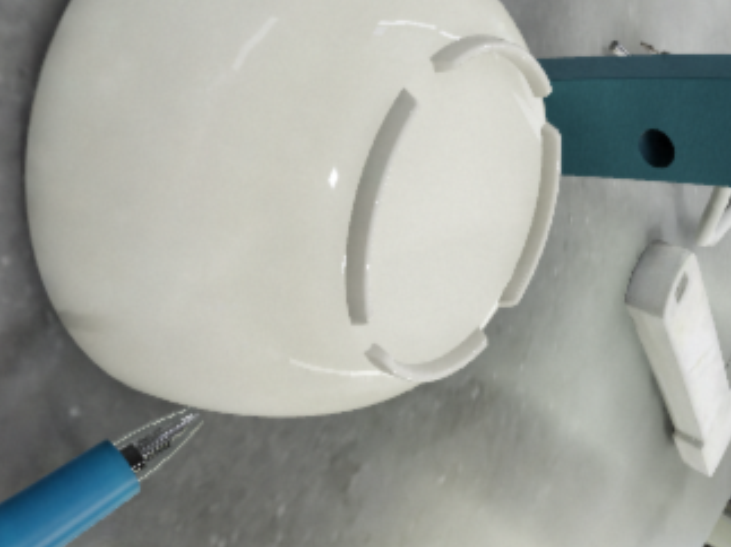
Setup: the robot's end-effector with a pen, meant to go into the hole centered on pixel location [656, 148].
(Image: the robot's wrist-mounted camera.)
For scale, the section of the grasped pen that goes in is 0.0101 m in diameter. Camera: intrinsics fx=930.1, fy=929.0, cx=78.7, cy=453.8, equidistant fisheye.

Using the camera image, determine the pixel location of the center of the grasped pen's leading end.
(196, 415)
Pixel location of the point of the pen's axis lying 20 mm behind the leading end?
(93, 484)
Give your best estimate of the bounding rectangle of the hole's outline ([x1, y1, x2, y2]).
[638, 129, 674, 168]
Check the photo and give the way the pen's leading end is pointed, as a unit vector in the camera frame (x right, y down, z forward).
[0.83, -0.54, 0.15]
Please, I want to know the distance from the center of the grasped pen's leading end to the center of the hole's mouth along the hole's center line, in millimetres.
153
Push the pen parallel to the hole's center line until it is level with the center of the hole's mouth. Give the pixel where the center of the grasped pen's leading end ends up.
(628, 100)
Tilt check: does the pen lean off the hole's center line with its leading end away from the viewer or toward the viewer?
toward
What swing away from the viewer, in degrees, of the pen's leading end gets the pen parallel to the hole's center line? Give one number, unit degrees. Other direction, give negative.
9
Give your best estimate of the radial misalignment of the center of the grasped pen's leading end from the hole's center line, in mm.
14
